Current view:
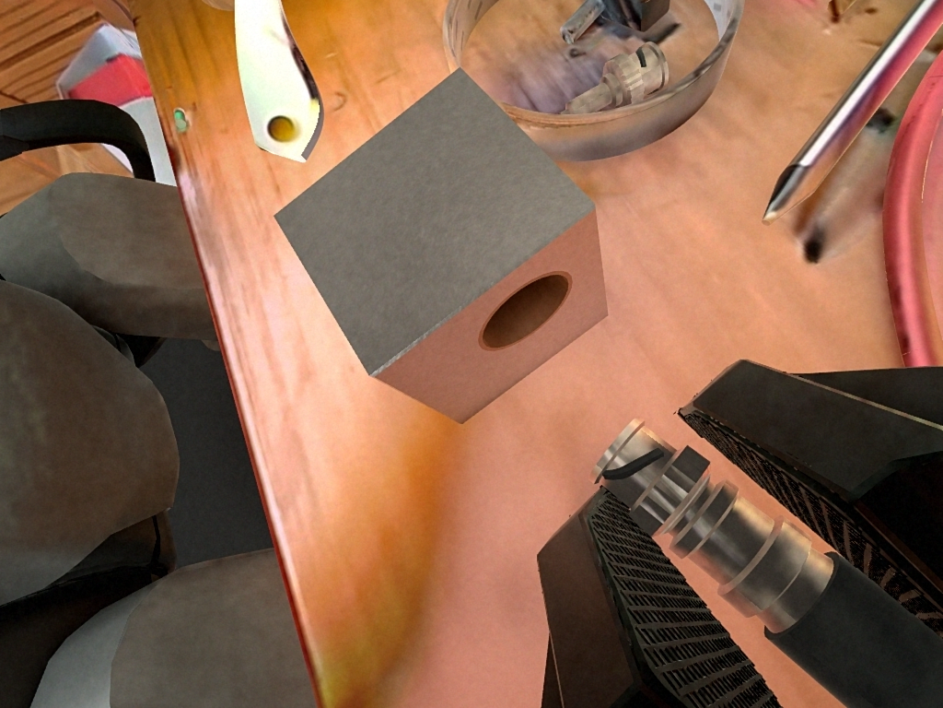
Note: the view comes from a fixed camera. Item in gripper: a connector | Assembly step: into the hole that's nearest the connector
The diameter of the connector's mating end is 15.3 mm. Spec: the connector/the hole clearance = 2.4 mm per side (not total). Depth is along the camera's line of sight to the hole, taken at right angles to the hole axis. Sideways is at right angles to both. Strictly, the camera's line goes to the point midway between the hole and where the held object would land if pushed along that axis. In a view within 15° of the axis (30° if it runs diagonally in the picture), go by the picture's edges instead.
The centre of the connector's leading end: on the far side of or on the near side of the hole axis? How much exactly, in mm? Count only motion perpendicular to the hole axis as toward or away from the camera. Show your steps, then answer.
Leading end at (613, 447), hole at (526, 313)
Gap along the axis ≈ 30.3 mm
Pushed straight in, it lands at (508, 313)
Its miss has a component of 11.4 px to the near side
Scale that way ≈ 2.14 px/mm
Offset = 11.4 / 2.14 = 5.3 mm
Answer: Near side, 5.3 mm
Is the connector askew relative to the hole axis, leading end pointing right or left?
Left
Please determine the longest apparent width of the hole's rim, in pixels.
105 px
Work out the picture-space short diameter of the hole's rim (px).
41 px
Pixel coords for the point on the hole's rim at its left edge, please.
(485, 345)
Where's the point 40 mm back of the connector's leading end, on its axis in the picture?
(865, 645)
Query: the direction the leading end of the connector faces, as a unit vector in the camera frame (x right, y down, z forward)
[-0.72, -0.58, 0.40]
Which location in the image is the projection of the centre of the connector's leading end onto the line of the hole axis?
(628, 441)
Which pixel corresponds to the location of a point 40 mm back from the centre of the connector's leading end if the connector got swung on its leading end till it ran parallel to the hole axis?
(809, 697)
